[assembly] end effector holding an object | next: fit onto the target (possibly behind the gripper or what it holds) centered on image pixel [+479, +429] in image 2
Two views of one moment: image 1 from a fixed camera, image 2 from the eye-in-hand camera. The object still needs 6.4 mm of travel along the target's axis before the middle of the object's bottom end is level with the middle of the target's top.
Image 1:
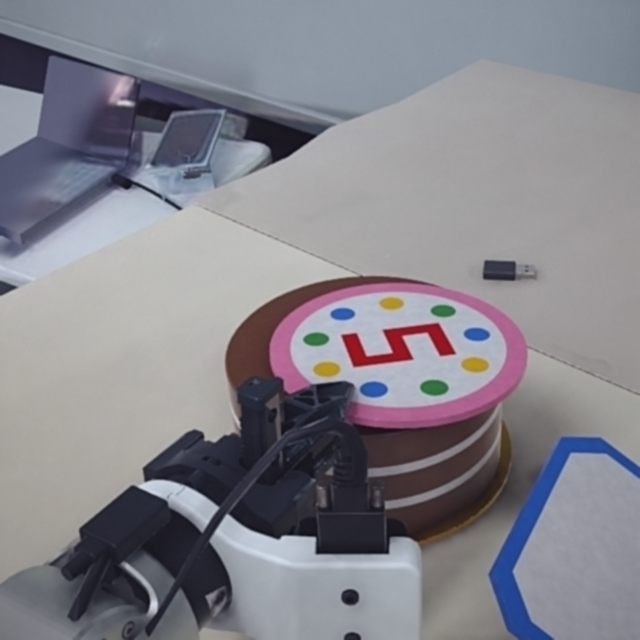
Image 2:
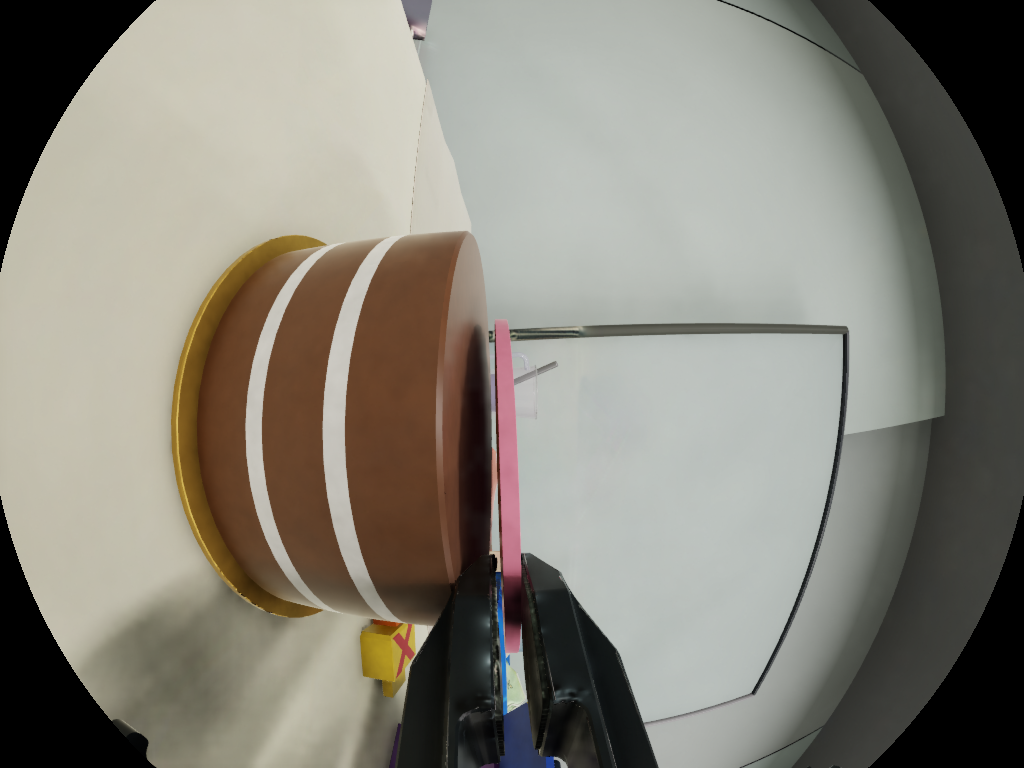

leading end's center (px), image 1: x=397, y=351
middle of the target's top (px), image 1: x=363, y=346
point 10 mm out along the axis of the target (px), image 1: x=362, y=330
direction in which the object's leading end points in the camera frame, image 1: [0.03, 0.86, 0.51]
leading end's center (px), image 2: x=498, y=486
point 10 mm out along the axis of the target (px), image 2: x=506, y=429
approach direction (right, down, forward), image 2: [-1.00, 0.01, 0.01]
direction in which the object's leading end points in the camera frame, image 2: [-1.00, 0.02, -0.05]
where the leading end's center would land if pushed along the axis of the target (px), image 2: x=481, y=486
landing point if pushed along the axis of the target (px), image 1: x=397, y=361

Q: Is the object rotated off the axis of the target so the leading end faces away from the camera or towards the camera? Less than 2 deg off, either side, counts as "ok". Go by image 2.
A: towards

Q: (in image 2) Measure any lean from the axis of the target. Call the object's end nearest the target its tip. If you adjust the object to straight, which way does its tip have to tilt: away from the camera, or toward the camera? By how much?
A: Away from the camera, 3 degrees

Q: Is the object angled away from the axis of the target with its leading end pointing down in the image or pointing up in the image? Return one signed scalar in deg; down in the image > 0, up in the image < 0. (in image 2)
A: 1

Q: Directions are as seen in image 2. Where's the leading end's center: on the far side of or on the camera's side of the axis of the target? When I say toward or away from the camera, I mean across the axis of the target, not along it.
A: far side

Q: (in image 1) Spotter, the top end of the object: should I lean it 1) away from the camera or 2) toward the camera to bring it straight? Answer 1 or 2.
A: 2

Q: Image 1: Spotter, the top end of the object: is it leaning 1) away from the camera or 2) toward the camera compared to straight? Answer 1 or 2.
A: 1
